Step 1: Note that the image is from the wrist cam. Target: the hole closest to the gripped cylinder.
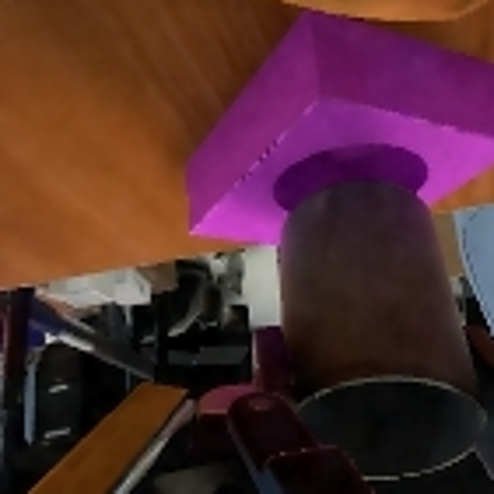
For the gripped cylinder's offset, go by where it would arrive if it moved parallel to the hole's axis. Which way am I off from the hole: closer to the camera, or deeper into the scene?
Deeper into the scene.

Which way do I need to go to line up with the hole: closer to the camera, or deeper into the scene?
Closer to the camera.

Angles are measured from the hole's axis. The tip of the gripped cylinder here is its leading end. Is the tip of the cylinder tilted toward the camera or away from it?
away

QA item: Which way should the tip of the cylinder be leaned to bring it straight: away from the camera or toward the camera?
The tip should be leaned 22° toward the camera.
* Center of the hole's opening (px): x=349, y=185
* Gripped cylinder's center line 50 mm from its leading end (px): x=376, y=387
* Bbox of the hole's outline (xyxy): [272, 144, 428, 219]
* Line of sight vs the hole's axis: 63°
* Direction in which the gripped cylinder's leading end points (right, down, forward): [0.05, -0.71, 0.70]
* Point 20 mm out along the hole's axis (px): x=358, y=249
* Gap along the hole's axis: 0.0143 m
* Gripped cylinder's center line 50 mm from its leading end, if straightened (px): x=382, y=415
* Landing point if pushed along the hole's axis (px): x=349, y=192
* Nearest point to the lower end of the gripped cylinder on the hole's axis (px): x=355, y=230
